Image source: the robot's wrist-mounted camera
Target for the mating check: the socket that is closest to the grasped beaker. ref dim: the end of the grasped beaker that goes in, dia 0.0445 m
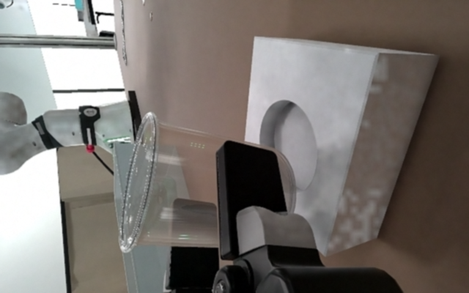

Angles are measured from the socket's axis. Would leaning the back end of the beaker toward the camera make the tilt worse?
Yes
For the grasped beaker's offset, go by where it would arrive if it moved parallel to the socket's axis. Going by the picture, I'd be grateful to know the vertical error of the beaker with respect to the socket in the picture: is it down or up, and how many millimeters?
Down, 22 mm
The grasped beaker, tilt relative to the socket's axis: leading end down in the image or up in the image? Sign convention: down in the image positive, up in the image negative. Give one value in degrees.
17
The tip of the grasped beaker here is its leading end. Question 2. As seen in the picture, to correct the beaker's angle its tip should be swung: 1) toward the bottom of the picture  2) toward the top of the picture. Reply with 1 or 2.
2
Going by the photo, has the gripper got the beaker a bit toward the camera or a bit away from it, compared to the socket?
A bit toward the camera, 10 mm.
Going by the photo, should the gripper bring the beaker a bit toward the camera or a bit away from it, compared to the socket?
A bit away from the camera, 10 mm.
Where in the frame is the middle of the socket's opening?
[284, 147]
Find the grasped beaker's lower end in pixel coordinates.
[268, 197]
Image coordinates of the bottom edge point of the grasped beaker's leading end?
[265, 246]
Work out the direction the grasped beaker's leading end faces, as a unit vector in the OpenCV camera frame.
[0.88, 0.19, 0.44]
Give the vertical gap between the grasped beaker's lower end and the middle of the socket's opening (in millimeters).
21
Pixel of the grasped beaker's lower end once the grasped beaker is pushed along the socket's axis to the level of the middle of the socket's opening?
[305, 188]
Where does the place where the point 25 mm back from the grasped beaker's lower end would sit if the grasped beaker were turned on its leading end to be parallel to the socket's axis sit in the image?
[217, 208]
